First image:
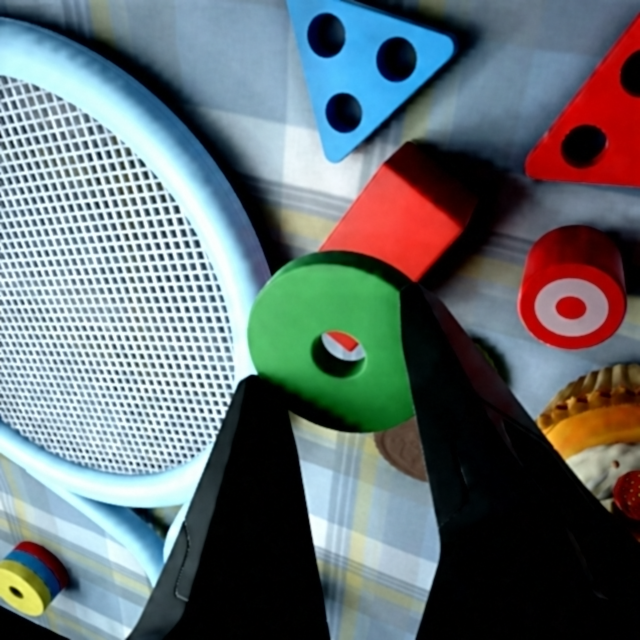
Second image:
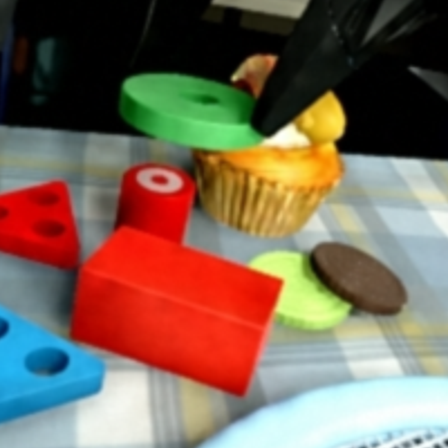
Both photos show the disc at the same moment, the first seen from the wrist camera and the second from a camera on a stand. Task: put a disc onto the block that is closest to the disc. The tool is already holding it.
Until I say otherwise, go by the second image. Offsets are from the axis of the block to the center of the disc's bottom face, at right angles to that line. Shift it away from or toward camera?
Toward

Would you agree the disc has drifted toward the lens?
No

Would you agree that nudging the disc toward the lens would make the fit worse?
No

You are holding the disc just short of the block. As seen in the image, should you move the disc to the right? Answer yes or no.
Yes

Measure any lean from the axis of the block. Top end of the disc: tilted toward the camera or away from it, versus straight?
Away

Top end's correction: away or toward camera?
toward

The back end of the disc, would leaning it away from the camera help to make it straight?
No
